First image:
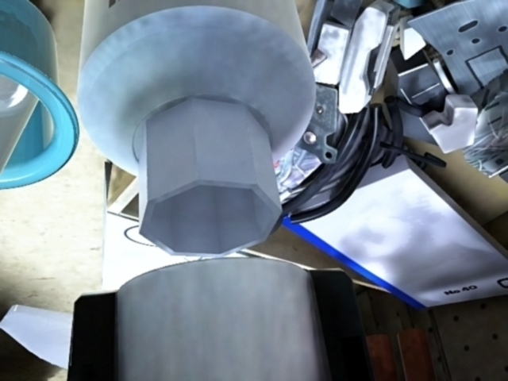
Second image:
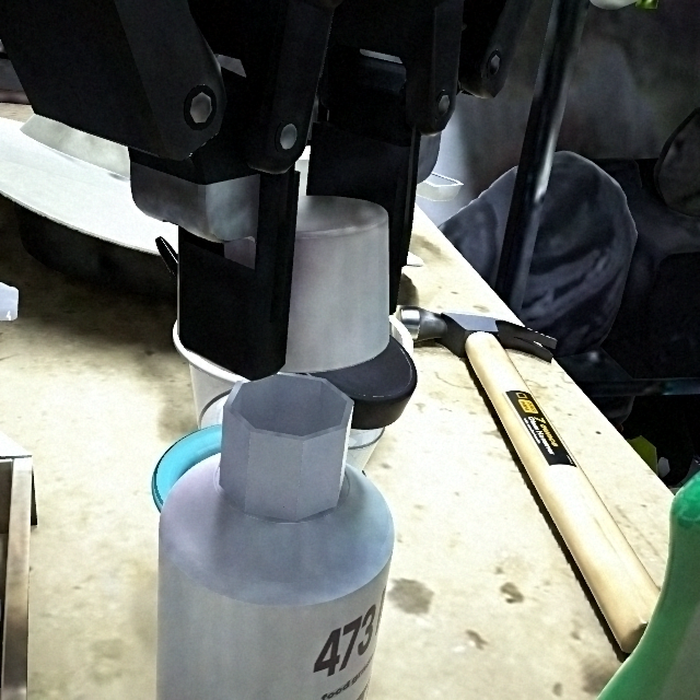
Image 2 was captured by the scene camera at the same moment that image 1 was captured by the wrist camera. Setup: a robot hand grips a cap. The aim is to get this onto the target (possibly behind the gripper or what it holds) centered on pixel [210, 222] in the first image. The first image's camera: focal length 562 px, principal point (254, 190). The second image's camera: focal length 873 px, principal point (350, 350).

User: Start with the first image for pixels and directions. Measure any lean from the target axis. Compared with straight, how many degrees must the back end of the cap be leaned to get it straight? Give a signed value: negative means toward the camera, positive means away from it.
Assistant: -10°

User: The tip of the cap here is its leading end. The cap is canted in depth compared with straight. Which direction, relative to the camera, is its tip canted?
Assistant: Toward the camera

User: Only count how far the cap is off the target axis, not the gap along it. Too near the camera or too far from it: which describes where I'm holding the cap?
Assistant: Too near the camera.

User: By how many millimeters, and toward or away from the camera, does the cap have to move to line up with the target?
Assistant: 2.2 mm away from the camera.
